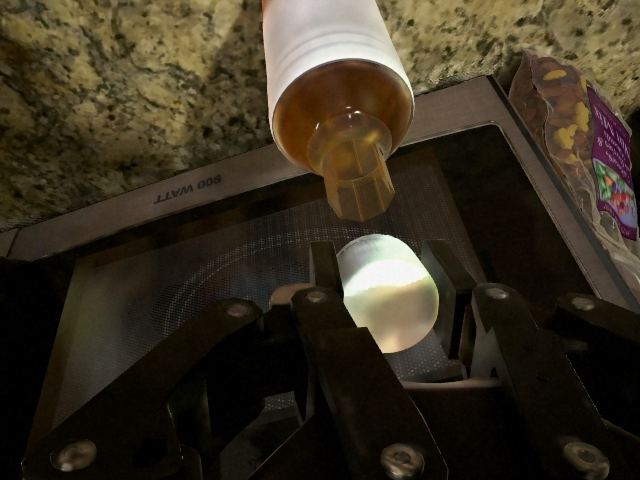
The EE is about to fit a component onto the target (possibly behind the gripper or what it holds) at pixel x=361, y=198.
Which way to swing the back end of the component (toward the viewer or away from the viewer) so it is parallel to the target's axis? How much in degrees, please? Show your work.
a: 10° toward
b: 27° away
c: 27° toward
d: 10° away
If it were straight, the component would be seen about 53° from end-on
It's seen about 26° from end-on
Its back end leans 53 - 26 = 27° toward the viewer, so its leading end points away from the viewer
Final answer: b
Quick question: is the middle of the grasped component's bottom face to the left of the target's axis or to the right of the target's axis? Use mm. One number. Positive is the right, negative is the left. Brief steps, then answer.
Leading end at (374, 277), target at (361, 198)
Gap along the axis ≈ 38.0 mm
Pushed straight on, it lands at (356, 199)
Its miss has a component of 5.7 px to the left
Scale that way ≈ 2.68 px/mm
Offset = 5.7 / 2.68 = 2.1 mm
Final answer: -2.1
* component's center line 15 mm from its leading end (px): (382, 298)
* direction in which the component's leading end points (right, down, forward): [-0.06, -0.34, 0.94]
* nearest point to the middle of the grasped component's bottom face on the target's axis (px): (381, 276)
